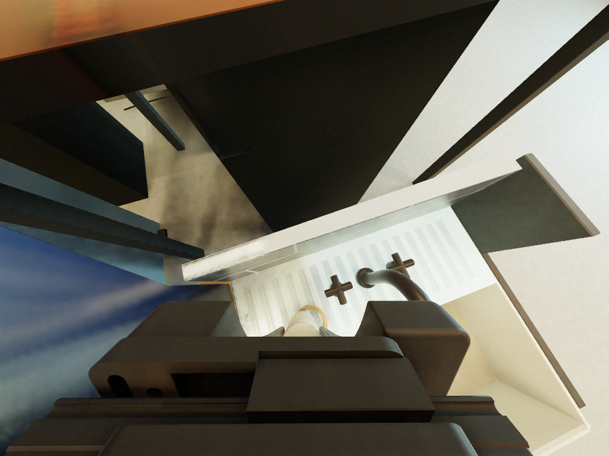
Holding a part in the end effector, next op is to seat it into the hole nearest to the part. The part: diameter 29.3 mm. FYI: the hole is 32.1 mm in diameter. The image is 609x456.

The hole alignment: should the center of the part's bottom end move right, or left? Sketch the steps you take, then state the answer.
Leading end at (302, 324), hole at (310, 324)
Gap along the axis ≈ 3.7 mm
Pushed straight in, it lands at (302, 324)
Its miss has a component of 8.2 px left
Scale that way ≈ 0.85 px/mm
Offset = 8.2 / 0.85 = 9.6 mm
Answer: Right
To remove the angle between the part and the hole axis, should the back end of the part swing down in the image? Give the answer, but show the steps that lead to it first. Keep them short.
Leading end at (302, 324)
50 mm back along its center line: (302, 334)
If it were straight, that would be at (302, 338)
The difference has a component of 3.9 px up in the image
At about 1.29 px/mm, that's 3.9 / 1.29 = 3.0 mm
Its back end leans asin(3.0 / 50) = 3° that way, so its leading end points down in the image
Answer: Yes
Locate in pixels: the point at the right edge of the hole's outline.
(324, 324)
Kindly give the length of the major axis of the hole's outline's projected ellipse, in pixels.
31 px
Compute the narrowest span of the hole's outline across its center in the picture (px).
28 px
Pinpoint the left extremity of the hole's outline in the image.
(296, 324)
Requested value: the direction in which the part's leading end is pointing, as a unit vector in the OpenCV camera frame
[-0.01, 0.35, 0.94]
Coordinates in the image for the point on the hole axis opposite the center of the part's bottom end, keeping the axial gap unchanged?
(310, 325)
